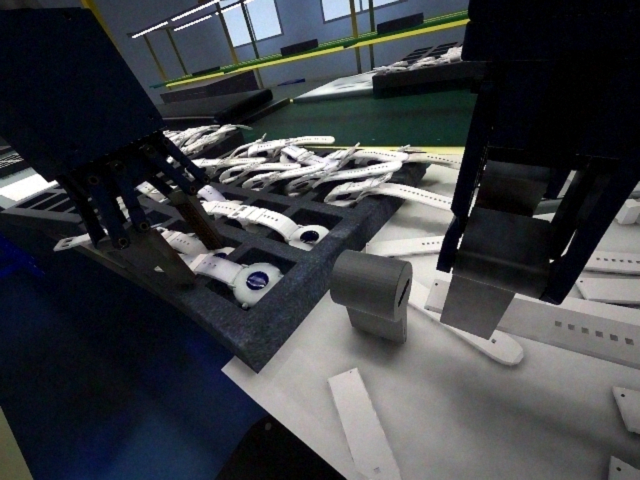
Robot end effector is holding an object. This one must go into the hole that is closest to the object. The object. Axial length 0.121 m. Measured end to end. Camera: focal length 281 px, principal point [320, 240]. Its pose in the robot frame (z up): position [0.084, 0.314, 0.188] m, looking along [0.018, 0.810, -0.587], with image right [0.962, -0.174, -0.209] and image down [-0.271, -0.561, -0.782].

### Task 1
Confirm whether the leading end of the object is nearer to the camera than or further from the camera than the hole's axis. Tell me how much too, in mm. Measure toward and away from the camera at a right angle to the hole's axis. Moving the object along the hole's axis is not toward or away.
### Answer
Can't tell exactly from this view: somewhere between 19.0 mm nearer and 7.0 mm nearer. A closer look or another angle would help.

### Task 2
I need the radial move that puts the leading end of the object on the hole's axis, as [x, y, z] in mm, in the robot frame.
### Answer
[3.1, 3.6, -9.7]

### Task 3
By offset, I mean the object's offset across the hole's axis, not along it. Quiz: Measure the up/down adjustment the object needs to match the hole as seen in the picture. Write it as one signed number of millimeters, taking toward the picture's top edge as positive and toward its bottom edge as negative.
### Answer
-2.7 mm

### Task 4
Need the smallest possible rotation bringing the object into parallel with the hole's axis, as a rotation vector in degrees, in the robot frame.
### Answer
[0, 0, 1]
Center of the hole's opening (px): [404, 291]
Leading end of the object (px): [429, 293]
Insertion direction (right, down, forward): [-0.84, -0.16, 0.51]
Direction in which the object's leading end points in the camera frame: [-0.84, -0.17, 0.52]
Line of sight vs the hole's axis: 77 deg

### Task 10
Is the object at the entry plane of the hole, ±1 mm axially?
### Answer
No
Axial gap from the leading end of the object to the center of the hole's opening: 15.8 mm
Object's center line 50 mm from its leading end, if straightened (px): [543, 321]
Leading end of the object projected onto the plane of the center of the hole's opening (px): [400, 286]
